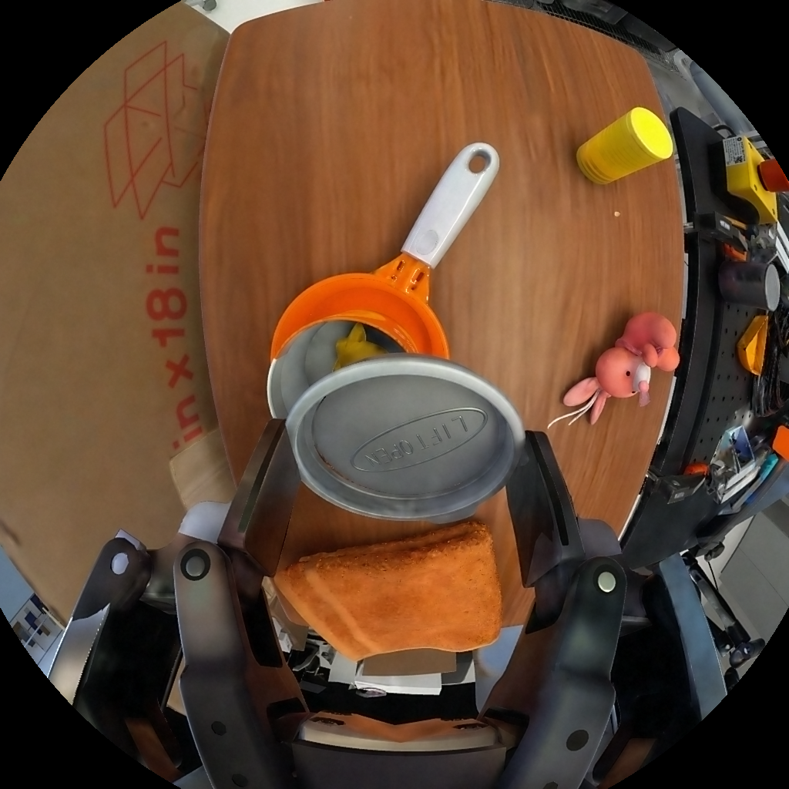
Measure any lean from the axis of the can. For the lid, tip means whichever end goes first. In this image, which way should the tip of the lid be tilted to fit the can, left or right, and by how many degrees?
Right, 5 degrees
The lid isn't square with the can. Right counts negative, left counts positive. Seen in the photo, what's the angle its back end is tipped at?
-5°
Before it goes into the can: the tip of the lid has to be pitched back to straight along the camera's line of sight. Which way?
Away from the lens
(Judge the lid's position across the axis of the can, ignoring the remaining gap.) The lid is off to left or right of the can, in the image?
Right
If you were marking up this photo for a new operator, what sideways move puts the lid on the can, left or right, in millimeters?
Left, 24 mm
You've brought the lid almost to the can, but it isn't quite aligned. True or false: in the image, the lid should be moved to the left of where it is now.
True
